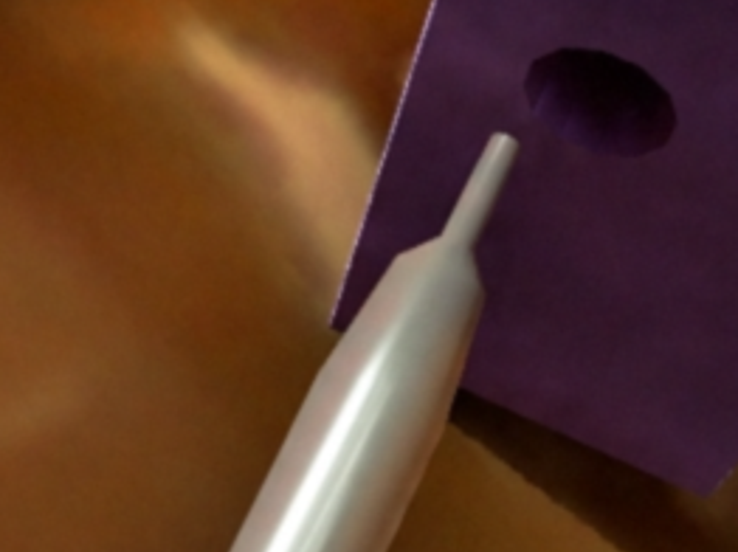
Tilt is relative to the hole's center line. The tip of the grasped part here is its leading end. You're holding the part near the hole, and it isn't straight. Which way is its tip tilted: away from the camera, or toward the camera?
toward
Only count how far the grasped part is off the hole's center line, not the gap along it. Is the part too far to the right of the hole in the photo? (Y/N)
N
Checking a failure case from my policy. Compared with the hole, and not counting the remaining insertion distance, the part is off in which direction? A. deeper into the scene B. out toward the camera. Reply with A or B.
A
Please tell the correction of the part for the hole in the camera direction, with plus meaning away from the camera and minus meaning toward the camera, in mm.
-2.7 mm
